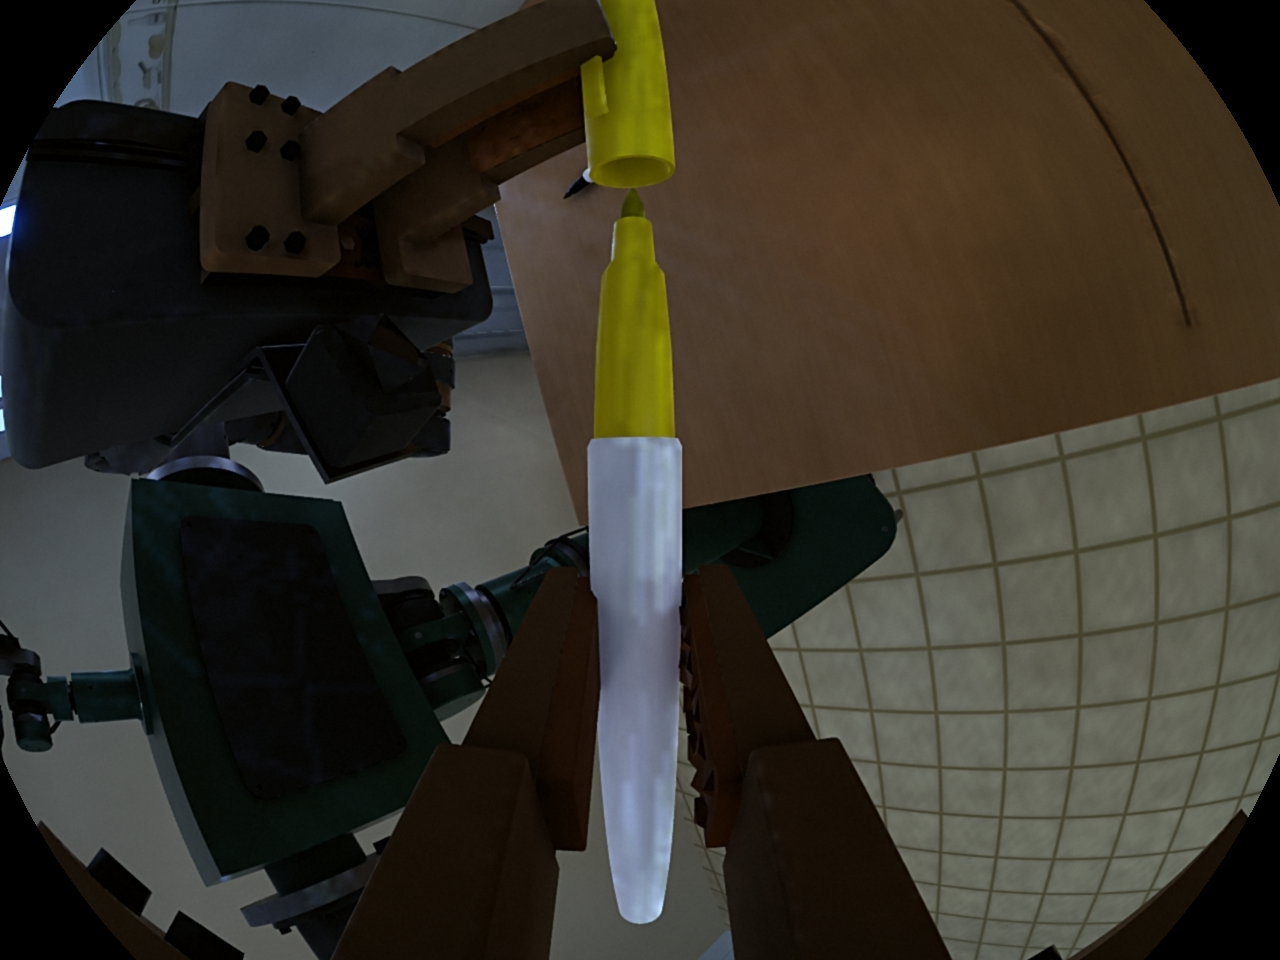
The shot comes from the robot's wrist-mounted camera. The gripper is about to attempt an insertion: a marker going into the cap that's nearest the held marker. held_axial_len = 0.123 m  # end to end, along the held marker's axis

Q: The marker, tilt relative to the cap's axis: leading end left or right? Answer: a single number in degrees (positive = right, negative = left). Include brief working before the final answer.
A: Leading end at (632, 190)
50 mm back along its center line: (635, 547)
If it were straight, that would be at (656, 530)
The difference has a component of 20.7 px left
At about 7.21 px/mm, that's 20.7 / 7.21 = 2.9 mm
Its rear end leans asin(2.9 / 50) = 3° that way, so its leading end points right
Answer: 3
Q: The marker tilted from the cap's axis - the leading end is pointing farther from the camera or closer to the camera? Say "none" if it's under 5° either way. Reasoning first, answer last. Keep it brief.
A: If it were straight, the marker would be seen about 68° from end-on
It's seen about 58° from end-on
Its rear end leans 68 - 58 = 10° closer to the camera, so its leading end points farther from the camera
Answer: Farther
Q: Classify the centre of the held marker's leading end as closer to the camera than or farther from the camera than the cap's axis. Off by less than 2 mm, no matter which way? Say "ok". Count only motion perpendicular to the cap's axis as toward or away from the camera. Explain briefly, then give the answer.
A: Leading end at (632, 190), cap at (632, 172)
Gap along the axis ≈ 4.8 mm
Pushed straight in, it lands at (630, 161)
Its miss has a component of 11.2 px closer to the camera
Scale that way ≈ 2.62 px/mm
Offset = 11.2 / 2.62 = 4.3 mm
Answer: Closer
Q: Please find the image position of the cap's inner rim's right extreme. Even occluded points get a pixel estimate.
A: (670, 170)
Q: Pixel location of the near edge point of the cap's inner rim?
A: (630, 157)
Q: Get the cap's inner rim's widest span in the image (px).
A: 76 px
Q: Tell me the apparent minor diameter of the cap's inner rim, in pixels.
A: 29 px
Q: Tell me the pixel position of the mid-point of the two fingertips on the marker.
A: (639, 610)
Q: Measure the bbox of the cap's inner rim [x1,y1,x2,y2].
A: [594, 157, 669, 186]
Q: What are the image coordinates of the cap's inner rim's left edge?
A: (594, 176)
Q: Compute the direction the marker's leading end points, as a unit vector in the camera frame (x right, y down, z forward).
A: [-0.01, -1.00, -0.04]
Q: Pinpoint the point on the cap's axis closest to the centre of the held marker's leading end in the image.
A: (634, 199)
